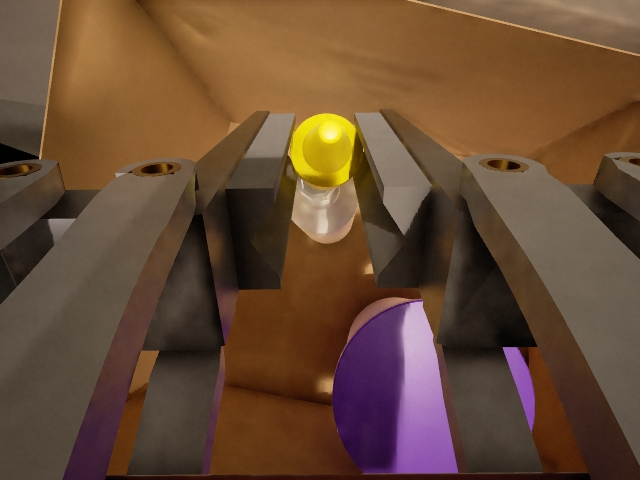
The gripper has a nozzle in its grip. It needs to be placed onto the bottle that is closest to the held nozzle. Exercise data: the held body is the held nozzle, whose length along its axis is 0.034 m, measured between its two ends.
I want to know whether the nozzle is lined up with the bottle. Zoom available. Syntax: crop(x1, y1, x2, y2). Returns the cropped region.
crop(260, 60, 450, 250)
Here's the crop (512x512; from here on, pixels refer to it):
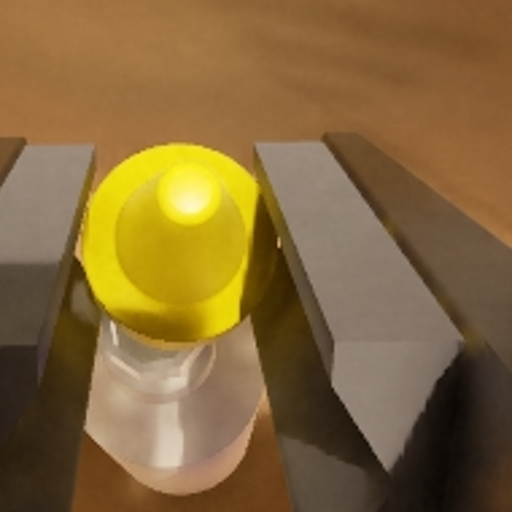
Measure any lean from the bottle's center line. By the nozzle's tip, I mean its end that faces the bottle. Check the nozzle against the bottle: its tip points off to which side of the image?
Left
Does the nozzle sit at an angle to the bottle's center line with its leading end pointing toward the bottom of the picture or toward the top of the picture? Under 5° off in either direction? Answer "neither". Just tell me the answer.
up
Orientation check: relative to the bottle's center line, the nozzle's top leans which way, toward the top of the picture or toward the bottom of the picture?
down
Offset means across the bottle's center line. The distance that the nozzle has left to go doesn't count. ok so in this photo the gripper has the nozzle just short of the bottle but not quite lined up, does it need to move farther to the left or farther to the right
farther to the left
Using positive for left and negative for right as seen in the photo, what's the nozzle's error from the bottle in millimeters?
-4.8 mm
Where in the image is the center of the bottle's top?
[151, 320]
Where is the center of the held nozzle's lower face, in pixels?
[176, 261]
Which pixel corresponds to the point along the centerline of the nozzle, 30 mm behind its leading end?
[187, 201]
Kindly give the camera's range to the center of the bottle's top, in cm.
15.0 cm
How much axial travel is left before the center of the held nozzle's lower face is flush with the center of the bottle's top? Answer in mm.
Unclear from nearly end-on: probably 28 to 44 mm. A look from the side would settle it.
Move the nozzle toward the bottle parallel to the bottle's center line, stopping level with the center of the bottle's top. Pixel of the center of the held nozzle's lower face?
[185, 322]
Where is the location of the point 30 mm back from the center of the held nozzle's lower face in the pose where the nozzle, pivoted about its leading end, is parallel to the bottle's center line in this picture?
[161, 160]
